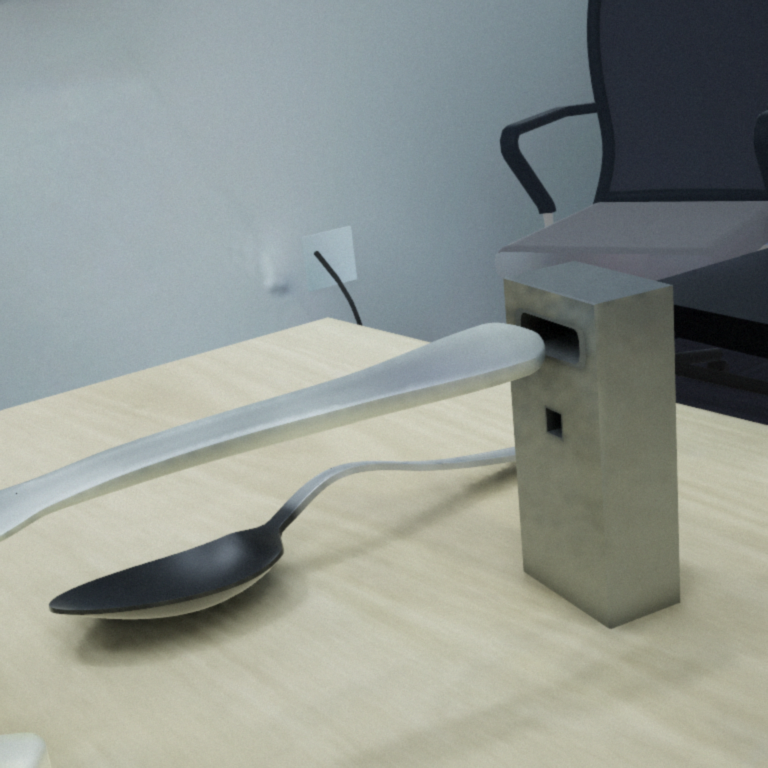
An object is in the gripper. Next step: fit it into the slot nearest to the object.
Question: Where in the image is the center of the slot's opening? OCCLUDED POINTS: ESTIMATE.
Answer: (549, 338)

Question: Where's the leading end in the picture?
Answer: (538, 339)

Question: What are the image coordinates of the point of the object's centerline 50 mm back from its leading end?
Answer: (345, 398)

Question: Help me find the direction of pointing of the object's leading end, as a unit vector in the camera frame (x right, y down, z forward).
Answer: [0.88, -0.27, 0.38]

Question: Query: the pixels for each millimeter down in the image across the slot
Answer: 4.3

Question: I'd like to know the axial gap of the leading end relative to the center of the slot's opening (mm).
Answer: 3.2 mm

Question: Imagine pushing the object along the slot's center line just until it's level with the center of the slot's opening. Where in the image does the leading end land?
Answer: (549, 336)

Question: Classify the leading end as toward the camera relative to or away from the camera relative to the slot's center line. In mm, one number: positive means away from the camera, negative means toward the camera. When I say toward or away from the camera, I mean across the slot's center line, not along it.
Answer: -0.4

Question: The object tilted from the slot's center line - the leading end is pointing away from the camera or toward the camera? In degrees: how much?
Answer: Toward, 1 degree

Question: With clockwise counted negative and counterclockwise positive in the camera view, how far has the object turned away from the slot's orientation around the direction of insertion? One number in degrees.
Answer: -14°

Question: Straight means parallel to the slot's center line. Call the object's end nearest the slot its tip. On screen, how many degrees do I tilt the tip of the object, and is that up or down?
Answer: 3°, down

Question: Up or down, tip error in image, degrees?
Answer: Up 3°
